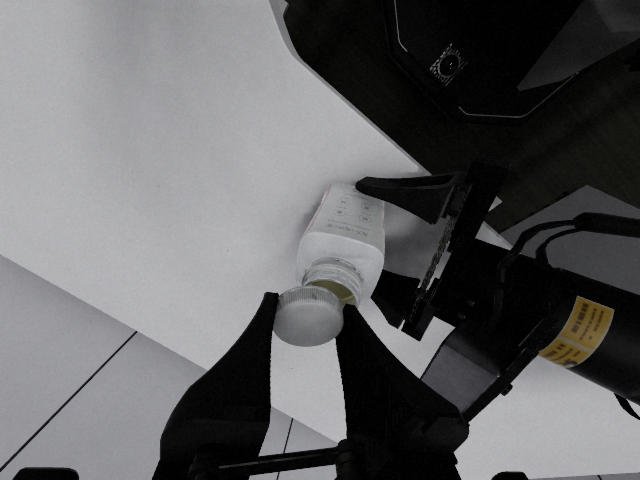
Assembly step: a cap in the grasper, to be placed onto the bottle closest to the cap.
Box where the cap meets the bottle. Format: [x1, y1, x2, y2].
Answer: [210, 220, 370, 380]
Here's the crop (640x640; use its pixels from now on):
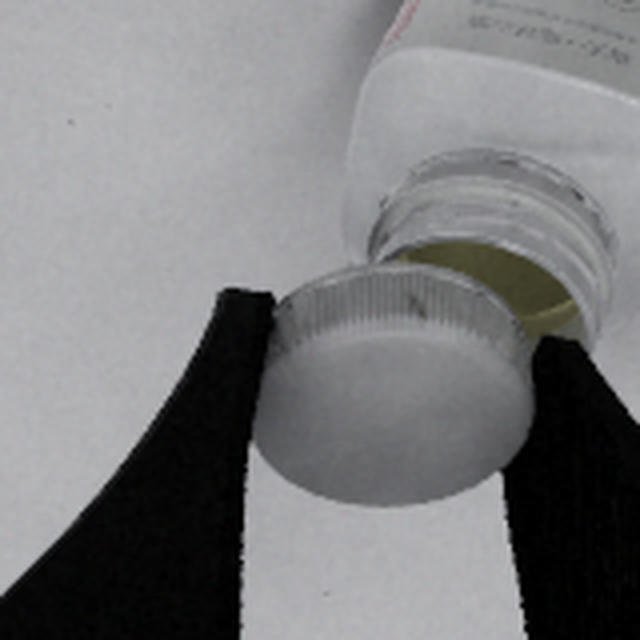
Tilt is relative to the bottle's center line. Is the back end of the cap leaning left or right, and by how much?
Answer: Right, 15°
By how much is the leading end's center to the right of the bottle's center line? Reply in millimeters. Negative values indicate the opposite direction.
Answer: -11
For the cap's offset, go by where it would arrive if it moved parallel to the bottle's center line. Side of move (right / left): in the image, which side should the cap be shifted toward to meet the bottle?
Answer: Right
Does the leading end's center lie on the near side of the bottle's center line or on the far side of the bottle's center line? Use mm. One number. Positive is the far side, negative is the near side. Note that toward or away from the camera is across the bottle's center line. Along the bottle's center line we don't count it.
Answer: 3
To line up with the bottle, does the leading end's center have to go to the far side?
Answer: No
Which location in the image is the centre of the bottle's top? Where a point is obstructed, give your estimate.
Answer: (476, 324)
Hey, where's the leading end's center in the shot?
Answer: (390, 360)
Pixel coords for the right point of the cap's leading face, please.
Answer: (523, 372)
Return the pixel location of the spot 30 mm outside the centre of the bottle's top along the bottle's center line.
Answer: (431, 504)
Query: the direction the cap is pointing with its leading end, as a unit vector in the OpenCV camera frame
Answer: [-0.06, -0.55, 0.83]
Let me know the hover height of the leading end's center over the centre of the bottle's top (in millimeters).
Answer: 9 mm
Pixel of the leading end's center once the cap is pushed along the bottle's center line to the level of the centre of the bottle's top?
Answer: (405, 316)
